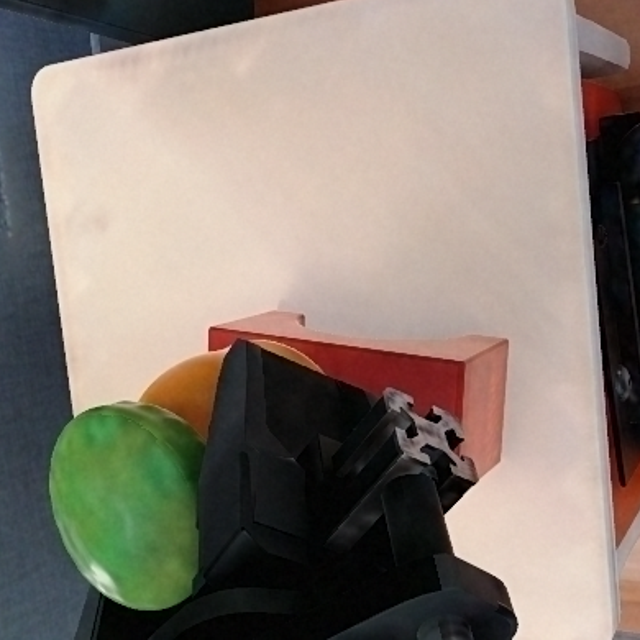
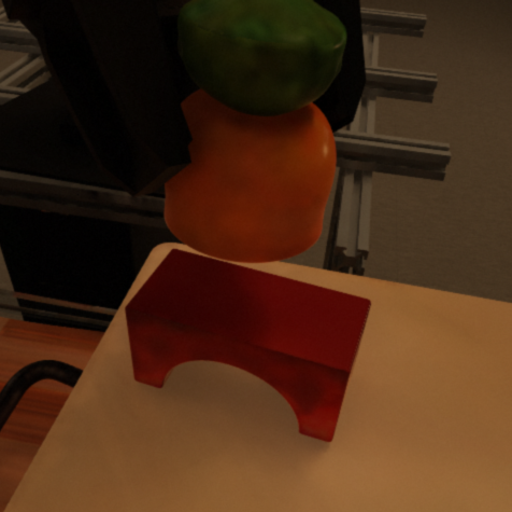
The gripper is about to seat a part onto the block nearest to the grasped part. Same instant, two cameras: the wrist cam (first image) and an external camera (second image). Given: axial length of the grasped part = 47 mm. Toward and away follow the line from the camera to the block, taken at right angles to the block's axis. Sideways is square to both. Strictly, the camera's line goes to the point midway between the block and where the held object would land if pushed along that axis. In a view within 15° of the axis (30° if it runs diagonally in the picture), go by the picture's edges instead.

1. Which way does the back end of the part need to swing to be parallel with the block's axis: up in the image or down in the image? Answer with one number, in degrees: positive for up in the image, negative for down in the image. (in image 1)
1
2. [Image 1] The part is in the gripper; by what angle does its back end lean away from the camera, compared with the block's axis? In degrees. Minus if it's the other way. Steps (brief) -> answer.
If it were straight, the part would be seen about 34° from end-on
It's seen about 37° from end-on
Its back end leans 37 - 34 = 3° farther from the camera, so its leading end points closer to the camera
Answer: 3
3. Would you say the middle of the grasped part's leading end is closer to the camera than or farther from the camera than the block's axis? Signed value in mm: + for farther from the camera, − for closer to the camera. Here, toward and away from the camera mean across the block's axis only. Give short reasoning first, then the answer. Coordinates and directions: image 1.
Image 1: leading end at [270, 434], block at [322, 408]
Image 2: leading end at [243, 218], block at [251, 302]
Let g be the gap along the axis, d the offset away from image 1's camera, and s the offset downward in image 1
s ≈ 0.3 mm
In image 1 it looks 10.9 mm out along the axis: 0.51 g + 0.86 d = 10.9
In image 2 it looks 19.5 mm out along the axis: 0.75 g + 0.16 d + 0.64 s = 19.5
Solving: g = 26.4 mm, d = -3.0 mm
Answer: -3.0
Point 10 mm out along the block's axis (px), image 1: [299, 419]
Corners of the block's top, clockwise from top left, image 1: [205, 325], [464, 361], [455, 503], [204, 447]
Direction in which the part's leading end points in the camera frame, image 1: [0.58, -0.17, 0.79]
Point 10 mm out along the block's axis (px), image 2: [253, 273]
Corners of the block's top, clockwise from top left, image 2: [171, 246], [373, 298], [350, 373], [122, 306]
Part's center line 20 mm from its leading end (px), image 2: [251, 136]
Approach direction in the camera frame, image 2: [-0.06, 0.74, 0.67]
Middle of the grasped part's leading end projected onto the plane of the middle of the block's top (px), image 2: [240, 303]
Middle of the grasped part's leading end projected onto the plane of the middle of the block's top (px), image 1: [333, 404]
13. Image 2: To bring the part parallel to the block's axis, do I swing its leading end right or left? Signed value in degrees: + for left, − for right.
-3
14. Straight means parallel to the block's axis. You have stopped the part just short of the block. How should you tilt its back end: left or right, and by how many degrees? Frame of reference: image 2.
Left, 3°
